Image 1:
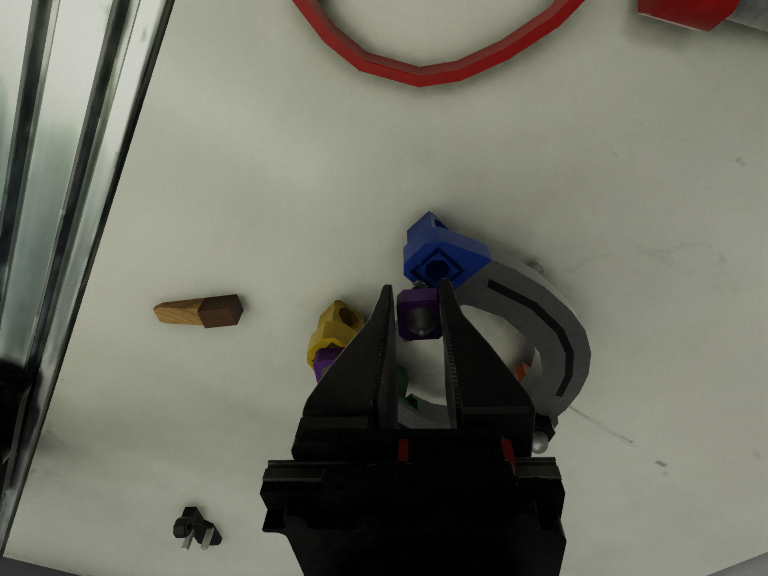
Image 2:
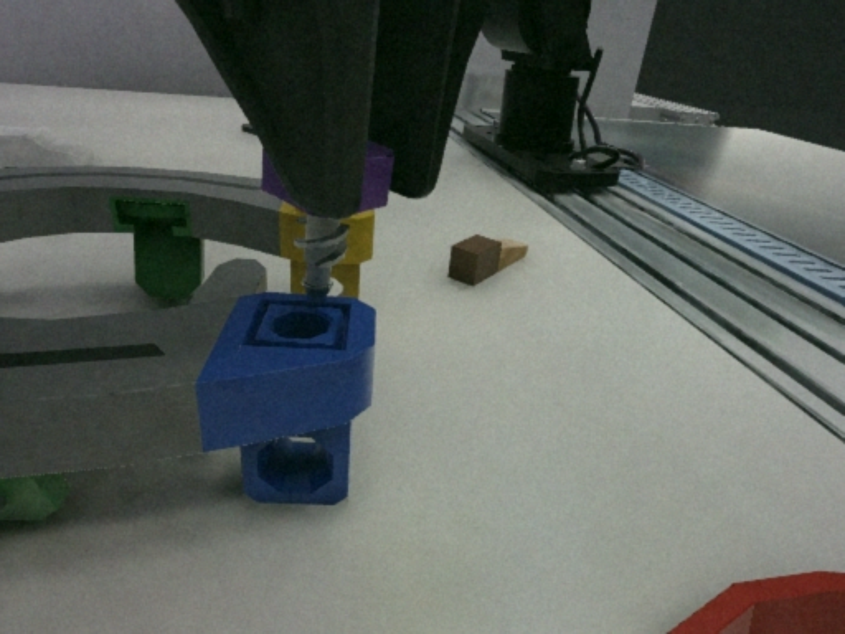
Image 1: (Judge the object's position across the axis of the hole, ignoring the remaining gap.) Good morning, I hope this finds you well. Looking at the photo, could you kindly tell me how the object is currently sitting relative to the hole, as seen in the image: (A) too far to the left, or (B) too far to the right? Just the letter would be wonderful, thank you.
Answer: A
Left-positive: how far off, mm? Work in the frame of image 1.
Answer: 10 mm
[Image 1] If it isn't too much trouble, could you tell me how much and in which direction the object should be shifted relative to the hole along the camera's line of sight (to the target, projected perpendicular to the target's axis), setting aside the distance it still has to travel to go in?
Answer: 5 mm toward the camera
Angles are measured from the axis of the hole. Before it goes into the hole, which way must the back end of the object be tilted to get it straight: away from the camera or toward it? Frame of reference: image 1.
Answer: The back end must be tilted 5° away from the camera.
